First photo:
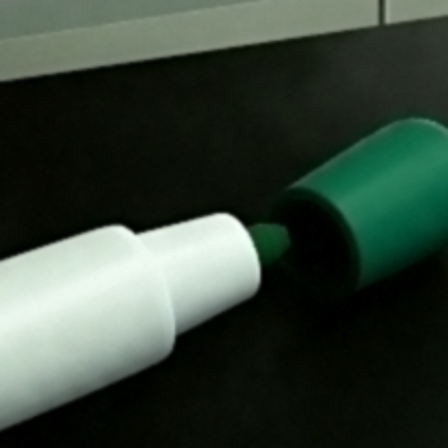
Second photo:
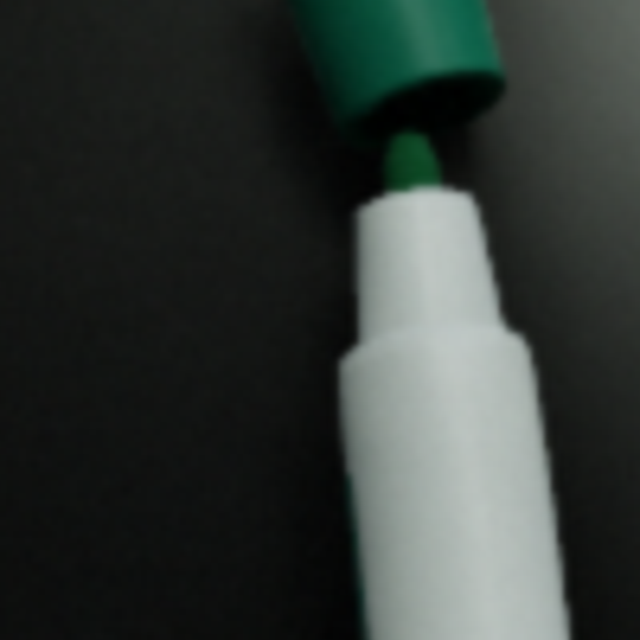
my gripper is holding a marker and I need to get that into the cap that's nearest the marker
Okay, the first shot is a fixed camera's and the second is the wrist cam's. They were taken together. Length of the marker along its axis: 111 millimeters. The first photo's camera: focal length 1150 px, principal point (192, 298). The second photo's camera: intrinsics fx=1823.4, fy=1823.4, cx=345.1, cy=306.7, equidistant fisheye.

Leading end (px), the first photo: (284, 236)
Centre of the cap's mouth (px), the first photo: (311, 245)
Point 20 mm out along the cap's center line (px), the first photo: (191, 313)
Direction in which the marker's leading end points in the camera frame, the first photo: [0.86, -0.34, 0.39]
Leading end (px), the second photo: (407, 137)
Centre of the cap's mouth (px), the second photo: (424, 112)
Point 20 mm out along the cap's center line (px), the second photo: (483, 309)
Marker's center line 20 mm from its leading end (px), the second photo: (431, 344)
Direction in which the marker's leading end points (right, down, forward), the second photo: [-0.10, -0.95, 0.28]
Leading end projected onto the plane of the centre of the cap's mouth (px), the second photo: (399, 113)
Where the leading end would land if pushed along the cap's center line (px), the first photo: (298, 228)
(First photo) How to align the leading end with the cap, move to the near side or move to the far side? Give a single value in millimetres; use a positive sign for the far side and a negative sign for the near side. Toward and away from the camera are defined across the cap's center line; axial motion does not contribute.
-1
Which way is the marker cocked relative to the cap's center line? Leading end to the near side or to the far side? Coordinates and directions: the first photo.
Near side
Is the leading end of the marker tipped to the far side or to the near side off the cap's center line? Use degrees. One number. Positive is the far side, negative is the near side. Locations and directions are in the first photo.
-6
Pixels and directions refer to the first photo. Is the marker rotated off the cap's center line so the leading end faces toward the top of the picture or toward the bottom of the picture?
Down
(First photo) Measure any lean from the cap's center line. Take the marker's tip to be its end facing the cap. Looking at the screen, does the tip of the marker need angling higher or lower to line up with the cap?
Higher
